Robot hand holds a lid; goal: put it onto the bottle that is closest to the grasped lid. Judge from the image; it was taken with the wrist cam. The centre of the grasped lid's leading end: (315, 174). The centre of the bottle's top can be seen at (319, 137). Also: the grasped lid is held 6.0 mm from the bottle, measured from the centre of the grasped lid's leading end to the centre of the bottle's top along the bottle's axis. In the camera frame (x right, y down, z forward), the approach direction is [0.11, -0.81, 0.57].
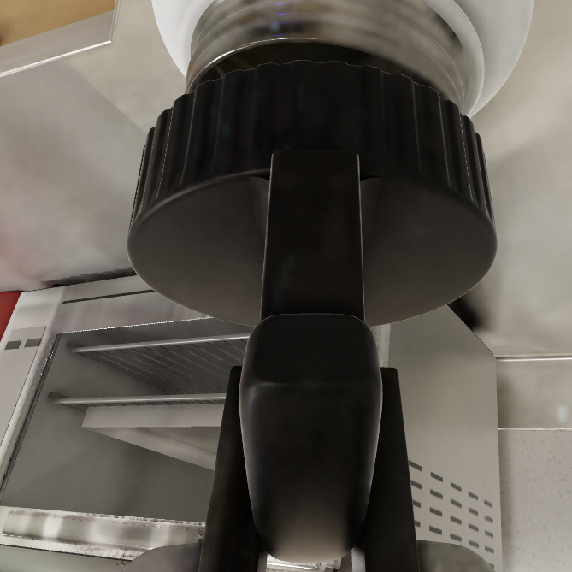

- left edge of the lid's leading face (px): (144, 165)
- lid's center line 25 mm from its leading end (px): (314, 287)
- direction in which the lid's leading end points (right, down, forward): [-0.02, -0.81, 0.58]
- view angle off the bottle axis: 54 degrees
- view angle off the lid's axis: 57 degrees
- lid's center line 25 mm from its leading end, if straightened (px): (297, 287)
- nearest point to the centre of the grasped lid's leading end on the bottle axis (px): (315, 161)
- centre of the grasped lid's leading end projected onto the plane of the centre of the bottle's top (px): (318, 151)
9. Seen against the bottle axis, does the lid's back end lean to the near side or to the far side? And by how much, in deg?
near side, 1 degree
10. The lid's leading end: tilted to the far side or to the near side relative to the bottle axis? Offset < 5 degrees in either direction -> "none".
none
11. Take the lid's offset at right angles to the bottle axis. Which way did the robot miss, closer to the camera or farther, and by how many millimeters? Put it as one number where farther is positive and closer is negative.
+5 mm
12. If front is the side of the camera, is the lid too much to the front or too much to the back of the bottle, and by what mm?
Too much to the back, 5 mm.
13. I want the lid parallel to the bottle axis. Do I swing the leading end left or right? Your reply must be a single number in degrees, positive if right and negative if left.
7
